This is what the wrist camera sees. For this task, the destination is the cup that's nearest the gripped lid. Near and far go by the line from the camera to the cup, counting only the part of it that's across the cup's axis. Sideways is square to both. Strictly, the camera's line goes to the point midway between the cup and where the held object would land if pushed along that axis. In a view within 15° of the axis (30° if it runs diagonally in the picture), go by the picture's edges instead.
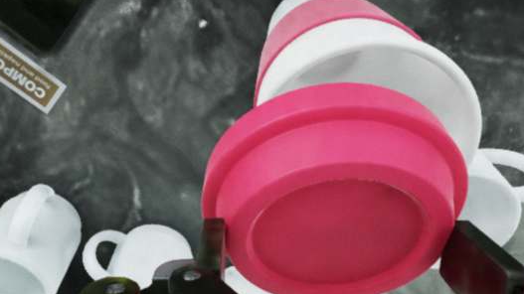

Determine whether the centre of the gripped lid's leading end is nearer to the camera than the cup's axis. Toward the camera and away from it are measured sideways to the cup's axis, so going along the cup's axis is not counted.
no
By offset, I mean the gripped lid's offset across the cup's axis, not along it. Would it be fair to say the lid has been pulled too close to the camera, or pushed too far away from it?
pushed
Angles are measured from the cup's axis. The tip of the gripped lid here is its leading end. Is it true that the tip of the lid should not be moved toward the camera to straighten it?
Yes
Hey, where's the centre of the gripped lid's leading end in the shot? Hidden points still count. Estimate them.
(324, 185)
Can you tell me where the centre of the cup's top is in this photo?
(361, 150)
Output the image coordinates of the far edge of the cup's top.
(382, 232)
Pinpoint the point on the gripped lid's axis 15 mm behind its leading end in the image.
(330, 213)
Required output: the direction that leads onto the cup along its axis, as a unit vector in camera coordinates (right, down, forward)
[0.08, -0.55, 0.83]
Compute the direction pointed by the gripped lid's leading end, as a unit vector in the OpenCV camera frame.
[0.04, -0.68, 0.74]
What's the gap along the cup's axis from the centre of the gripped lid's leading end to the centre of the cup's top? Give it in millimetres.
10.6 mm
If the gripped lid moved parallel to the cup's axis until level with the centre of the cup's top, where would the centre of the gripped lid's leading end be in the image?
(321, 171)
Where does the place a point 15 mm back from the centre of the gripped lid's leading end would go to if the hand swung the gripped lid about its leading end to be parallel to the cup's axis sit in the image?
(329, 208)
